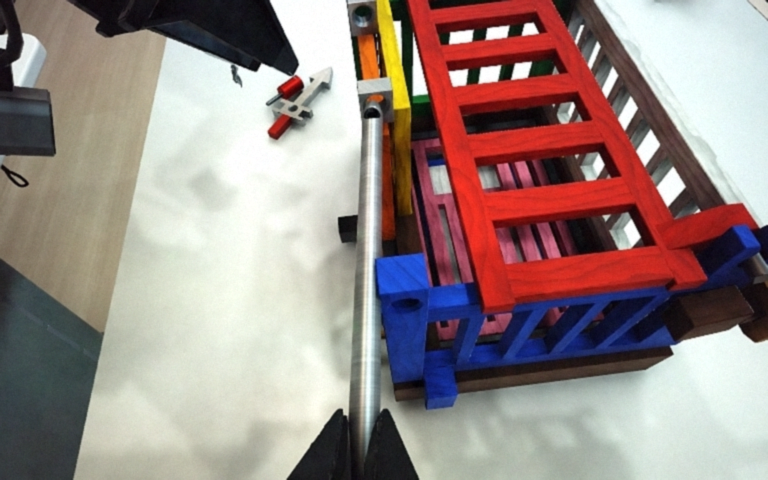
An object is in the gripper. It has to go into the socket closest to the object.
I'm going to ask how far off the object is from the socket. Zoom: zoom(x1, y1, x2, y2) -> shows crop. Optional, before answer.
zoom(320, 70, 420, 170)
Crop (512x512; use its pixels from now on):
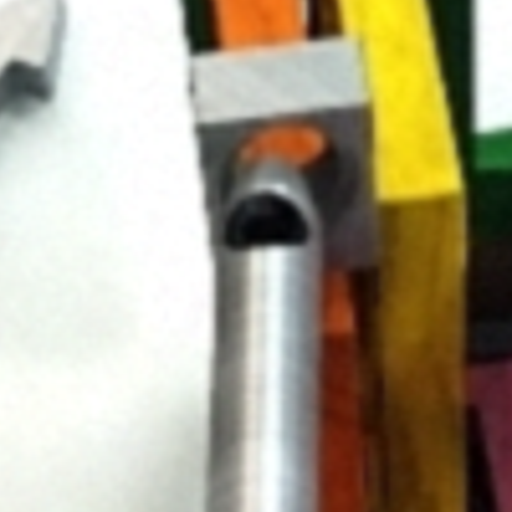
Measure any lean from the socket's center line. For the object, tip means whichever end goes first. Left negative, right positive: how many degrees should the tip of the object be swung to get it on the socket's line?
-6°
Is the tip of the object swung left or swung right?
It's swung right.
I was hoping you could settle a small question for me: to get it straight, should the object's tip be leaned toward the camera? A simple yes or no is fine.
Yes
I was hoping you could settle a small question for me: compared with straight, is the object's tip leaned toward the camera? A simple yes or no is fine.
No
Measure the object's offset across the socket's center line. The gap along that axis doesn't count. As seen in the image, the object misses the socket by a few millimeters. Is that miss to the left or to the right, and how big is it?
To the left, 1 mm
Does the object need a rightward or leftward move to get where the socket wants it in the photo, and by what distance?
Rightward, 1 mm
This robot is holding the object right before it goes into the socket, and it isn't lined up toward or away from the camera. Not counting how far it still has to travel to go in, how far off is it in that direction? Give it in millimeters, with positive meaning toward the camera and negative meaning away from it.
+2 mm
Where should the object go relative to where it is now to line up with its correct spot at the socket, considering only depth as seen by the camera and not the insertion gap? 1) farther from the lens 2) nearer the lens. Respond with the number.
1
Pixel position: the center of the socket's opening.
[289, 181]
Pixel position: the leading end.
[270, 175]
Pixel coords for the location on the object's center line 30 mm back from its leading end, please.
[263, 449]
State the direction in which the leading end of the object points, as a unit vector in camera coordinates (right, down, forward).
[0.00, -0.83, 0.56]
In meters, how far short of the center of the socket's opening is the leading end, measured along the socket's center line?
0.001 m
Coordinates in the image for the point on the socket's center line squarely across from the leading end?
[291, 192]
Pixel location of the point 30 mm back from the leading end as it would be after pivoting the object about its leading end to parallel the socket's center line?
[310, 458]
